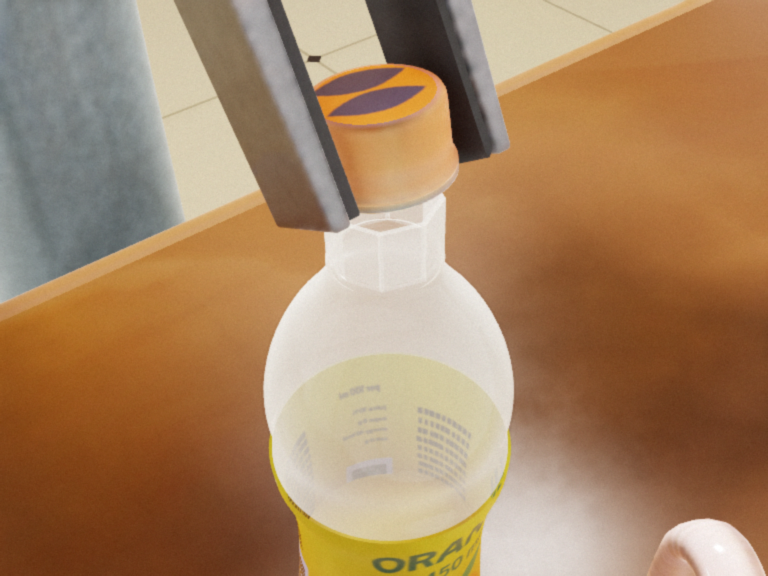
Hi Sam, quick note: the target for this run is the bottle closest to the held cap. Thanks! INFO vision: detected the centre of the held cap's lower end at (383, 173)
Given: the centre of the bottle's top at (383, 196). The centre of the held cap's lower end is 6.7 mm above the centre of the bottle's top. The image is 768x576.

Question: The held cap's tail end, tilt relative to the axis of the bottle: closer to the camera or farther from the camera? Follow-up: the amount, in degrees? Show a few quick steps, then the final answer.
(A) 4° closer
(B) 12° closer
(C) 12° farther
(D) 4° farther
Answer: If it were straight, the held cap would be seen about 55° from end-on
It's seen about 59° from end-on
Its tail end leans 59 - 55 = 4° farther from the camera, so its leading end points closer to the camera
So: D
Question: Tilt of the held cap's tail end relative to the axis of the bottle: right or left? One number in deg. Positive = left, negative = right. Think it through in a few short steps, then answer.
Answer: Leading end at (383, 173)
10 mm back along its center line: (378, 134)
If it were straight, that would be at (382, 135)
The difference has a component of 3.6 px left
At about 4.58 px/mm, that's 3.6 / 4.58 = 0.8 mm
Its tail end leans asin(0.8 / 10) = 5° that way, so its leading end points right
So: 5
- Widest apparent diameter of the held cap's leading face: 151 px
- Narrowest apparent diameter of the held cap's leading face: 78 px
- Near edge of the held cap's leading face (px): (384, 215)
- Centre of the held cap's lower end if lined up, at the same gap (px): (382, 172)
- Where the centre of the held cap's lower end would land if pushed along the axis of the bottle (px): (384, 197)
